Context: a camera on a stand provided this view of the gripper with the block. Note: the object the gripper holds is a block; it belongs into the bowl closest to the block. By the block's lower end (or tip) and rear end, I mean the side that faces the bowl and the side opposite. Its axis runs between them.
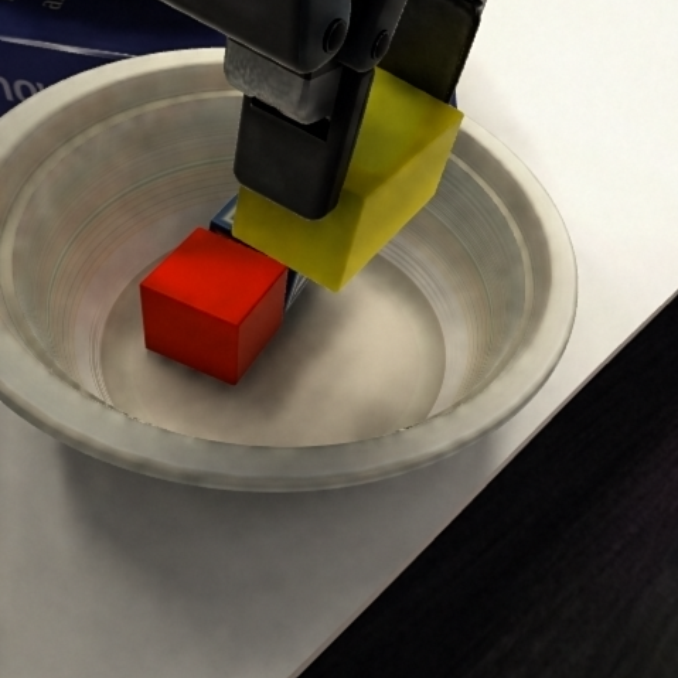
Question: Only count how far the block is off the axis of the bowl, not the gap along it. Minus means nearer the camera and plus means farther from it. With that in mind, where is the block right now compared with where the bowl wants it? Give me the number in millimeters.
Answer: -2.2 mm
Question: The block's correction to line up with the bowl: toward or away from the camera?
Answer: Away
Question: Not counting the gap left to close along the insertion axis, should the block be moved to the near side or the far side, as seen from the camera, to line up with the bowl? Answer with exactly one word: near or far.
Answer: far
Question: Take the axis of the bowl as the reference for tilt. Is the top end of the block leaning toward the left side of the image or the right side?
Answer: Right side
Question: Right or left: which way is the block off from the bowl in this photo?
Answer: It's off to the right.
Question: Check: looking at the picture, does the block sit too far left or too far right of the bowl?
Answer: Too far right
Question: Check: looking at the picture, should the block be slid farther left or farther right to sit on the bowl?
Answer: Farther left
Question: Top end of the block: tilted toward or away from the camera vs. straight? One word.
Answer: away
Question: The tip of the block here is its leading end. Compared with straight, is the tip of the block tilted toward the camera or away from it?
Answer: The tip is tilted 4.2° toward the camera.
